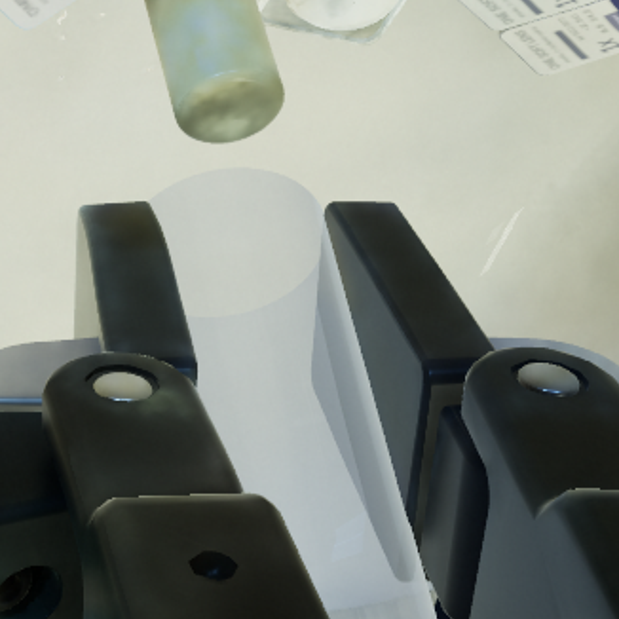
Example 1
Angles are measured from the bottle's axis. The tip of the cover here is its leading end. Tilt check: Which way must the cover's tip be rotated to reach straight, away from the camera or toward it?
The tip must be rotated 11° toward the camera.

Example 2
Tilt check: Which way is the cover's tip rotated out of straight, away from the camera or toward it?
The tip is rotated 11° away from the camera.

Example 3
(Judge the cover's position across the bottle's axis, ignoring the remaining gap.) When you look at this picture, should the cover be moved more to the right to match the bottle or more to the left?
right

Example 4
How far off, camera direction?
2 mm too far from the camera.

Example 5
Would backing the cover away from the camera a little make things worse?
Yes
